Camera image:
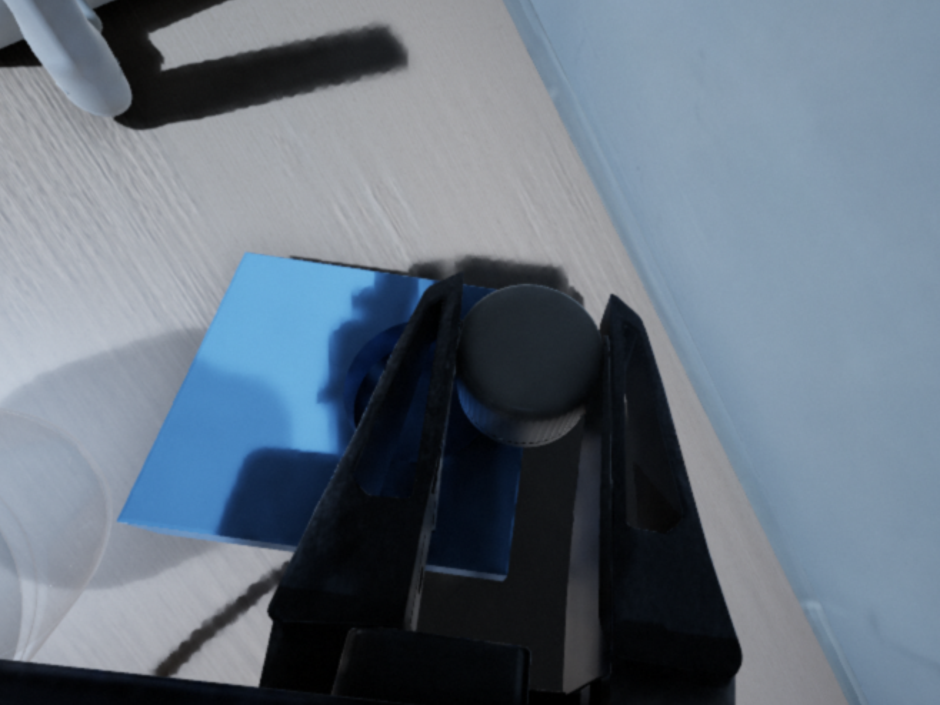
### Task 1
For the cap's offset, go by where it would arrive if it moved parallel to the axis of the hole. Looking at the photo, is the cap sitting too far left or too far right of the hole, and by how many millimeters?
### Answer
Too far right, 22.8 mm
